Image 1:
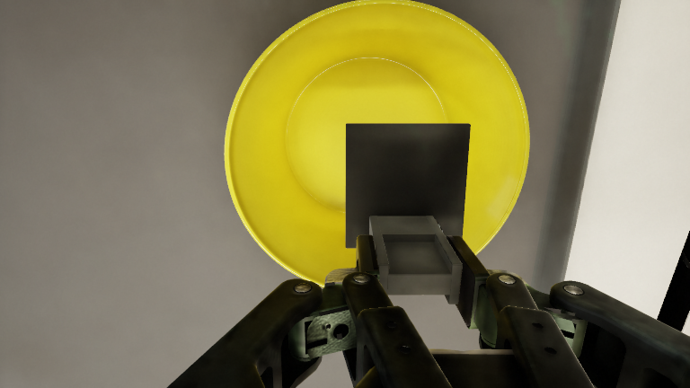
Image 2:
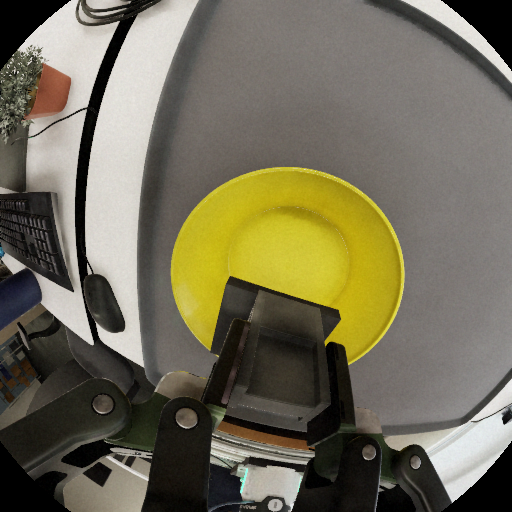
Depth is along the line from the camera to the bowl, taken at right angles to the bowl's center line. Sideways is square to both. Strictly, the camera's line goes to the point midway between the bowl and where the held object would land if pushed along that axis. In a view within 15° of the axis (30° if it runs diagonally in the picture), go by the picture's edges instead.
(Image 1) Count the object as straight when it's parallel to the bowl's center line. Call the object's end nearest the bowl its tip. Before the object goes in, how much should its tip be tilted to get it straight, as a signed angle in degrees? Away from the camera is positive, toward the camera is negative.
-4°
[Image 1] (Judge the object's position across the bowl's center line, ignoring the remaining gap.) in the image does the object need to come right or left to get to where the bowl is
left
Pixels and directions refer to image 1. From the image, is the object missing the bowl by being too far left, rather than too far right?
No
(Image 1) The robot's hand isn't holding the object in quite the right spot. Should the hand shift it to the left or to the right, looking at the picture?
It should shift it to the left.
